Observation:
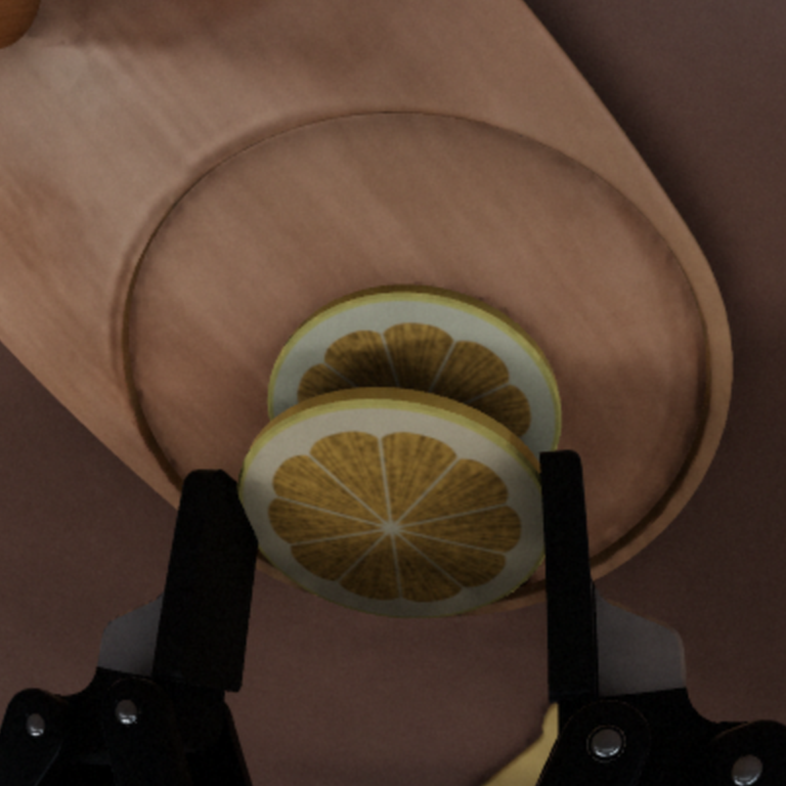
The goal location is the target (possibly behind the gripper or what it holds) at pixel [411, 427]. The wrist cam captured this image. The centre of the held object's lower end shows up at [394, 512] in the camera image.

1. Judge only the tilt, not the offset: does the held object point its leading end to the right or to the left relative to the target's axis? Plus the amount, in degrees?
0°
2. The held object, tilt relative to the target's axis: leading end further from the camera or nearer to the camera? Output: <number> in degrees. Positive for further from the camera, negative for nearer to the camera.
0
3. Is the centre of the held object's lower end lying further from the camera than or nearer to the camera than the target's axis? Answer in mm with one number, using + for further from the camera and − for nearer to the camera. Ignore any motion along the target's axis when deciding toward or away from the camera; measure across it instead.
8.9
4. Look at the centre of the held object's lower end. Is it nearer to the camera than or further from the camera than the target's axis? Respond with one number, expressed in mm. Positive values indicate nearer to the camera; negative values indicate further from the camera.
-8.9
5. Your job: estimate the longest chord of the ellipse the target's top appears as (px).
296 px
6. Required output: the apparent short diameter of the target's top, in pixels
231 px
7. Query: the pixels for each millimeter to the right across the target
5.2
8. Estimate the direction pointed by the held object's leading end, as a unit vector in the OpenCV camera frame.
[0.16, -0.46, 0.88]
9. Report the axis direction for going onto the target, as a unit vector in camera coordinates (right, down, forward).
[0.16, -0.45, 0.88]
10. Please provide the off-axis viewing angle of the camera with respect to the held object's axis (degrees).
47°
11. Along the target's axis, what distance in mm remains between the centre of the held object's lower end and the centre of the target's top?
14.6 mm
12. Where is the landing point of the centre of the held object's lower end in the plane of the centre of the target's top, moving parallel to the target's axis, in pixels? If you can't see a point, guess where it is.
[404, 460]
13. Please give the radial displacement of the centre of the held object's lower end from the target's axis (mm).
8.9 mm
